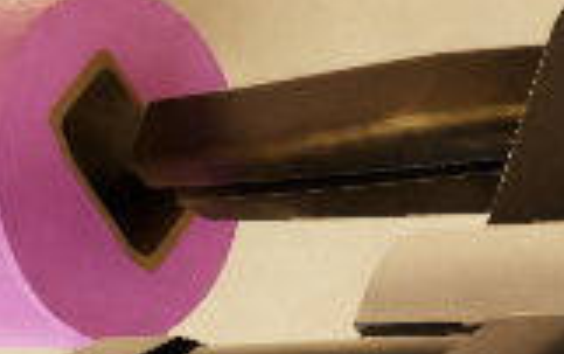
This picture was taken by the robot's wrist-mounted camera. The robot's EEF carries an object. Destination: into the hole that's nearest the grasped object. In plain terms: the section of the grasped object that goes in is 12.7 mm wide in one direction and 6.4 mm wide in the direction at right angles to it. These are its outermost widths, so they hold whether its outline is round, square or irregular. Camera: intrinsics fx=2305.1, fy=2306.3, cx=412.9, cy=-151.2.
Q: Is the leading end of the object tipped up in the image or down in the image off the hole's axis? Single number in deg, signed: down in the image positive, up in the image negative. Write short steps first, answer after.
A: Leading end at [166, 159]
30 mm back along its center line: [471, 144]
If it were straight, that would be at [473, 137]
The difference has a component of 6.9 px down in the image
At about 14.11 px/mm, that's 6.9 / 14.11 = 0.5 mm
Its rear end leans asin(0.5 / 30) = 1° that way, so its leading end points up in the image
Answer: -1
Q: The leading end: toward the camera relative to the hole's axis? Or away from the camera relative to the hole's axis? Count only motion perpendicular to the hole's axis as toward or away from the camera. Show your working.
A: Leading end at [166, 159], hole at [126, 163]
Gap along the axis ≈ 2.1 mm
Pushed straight in, it lands at [146, 160]
Its miss has a component of 20.6 px away from the camera
Scale that way ≈ 8.8 px/mm
Offset = 20.6 / 8.8 = 2.3 mm
Answer: Away
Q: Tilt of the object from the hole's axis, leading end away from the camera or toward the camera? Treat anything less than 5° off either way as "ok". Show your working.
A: Leading end at [166, 159]
30 mm back along its center line: [471, 144]
If it were straight, that would be at [473, 137]
The difference has a component of 2.1 px toward the camera
At about 8.15 px/mm, that's 2.1 / 8.15 = 0.3 mm
Its rear end leans asin(0.3 / 30) = 1° that way, so its leading end points away from the camera
Answer: ok
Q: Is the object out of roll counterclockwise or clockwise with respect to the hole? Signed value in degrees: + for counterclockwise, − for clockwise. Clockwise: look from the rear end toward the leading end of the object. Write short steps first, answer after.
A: Across its leading end, its midline runs from [153, 195] to [178, 124]
Matched to the hole, that would run from [145, 186] to [185, 132]
So it's rolled about 19° counterclockwise
Answer: 19
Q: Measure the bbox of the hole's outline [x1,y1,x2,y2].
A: [61, 67, 190, 255]
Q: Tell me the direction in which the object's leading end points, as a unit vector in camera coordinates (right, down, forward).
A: [-0.79, 0.12, 0.60]
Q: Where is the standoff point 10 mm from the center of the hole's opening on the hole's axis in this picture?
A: [220, 156]
